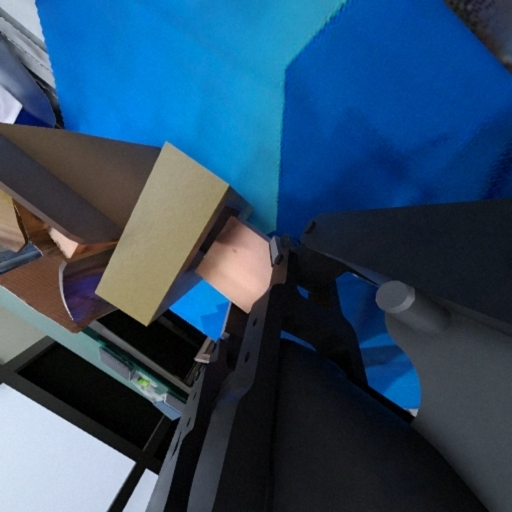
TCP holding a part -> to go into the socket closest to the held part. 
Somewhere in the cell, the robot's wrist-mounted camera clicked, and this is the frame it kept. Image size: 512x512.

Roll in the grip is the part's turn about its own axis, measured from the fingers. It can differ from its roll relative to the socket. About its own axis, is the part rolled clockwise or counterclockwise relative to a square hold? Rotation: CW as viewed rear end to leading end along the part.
Clockwise
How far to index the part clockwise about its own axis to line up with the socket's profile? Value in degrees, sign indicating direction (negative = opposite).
-1
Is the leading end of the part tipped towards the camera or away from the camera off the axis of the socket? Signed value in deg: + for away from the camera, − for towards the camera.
5
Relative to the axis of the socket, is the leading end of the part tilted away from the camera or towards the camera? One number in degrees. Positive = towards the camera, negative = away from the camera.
-5
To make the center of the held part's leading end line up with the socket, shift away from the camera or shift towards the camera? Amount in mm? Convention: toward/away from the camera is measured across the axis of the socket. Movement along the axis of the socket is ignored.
Unclear from this view: somewhere between 18 mm towards and 3 mm towards. A closer look or another angle would help.
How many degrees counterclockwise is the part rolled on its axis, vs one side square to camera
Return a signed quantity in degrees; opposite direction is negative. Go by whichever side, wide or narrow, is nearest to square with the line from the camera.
14
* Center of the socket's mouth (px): (216, 237)
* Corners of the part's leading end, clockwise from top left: (231, 215), (247, 221), (219, 261), (193, 272)
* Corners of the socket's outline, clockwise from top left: (225, 205), (240, 211), (211, 257), (184, 274)
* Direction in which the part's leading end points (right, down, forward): [-0.80, -0.60, 0.06]
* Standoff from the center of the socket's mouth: 5 mm
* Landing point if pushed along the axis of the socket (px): (219, 239)
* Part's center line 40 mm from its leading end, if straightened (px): (263, 269)
